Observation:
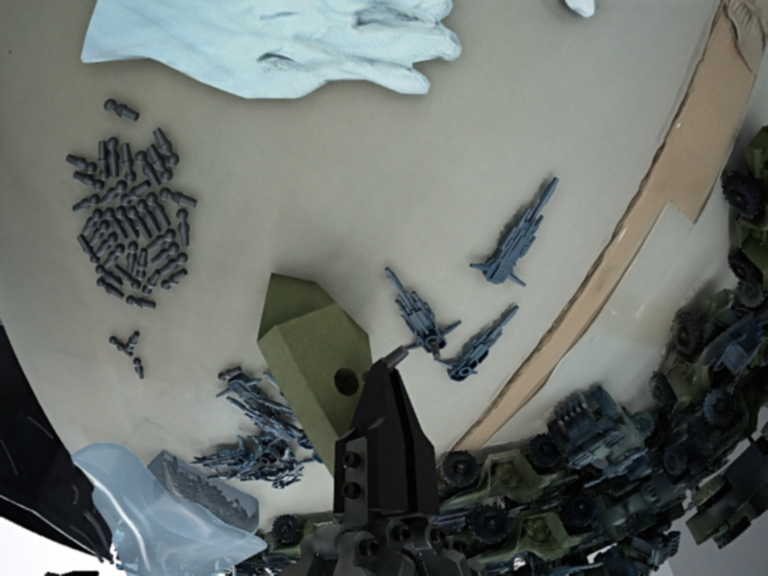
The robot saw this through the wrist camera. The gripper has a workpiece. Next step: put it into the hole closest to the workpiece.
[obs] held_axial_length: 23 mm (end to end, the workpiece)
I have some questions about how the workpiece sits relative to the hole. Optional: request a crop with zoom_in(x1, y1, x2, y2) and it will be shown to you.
zoom_in(290, 320, 420, 450)
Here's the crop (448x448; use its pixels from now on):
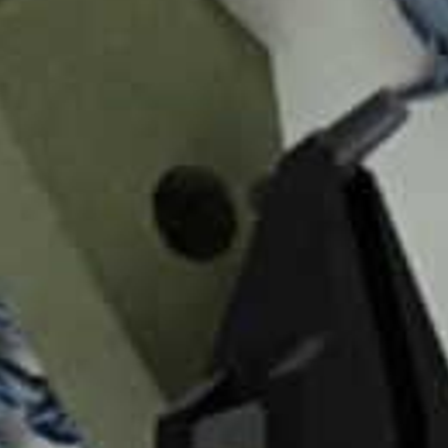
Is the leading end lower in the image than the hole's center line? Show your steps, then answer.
Leading end at [255, 216], hole at [195, 213]
Gap along the axis ≈ 13.6 mm
Pushed straight in, it lands at [193, 242]
Its miss has a component of 26.1 px toward the bottom of the picture
Scale that way ≈ 7.73 px/mm
Offset = 26.1 / 7.73 = 3.4 mm
=> Yes
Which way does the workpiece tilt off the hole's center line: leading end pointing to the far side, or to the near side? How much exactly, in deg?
Near side, 22°
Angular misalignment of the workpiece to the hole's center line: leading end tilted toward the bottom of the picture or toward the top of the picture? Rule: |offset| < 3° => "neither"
Down
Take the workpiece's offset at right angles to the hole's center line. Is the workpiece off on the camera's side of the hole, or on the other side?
the camera's side
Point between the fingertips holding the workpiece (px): [323, 141]
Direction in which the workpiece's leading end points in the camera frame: [-0.71, 0.65, 0.27]
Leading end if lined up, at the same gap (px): [257, 185]
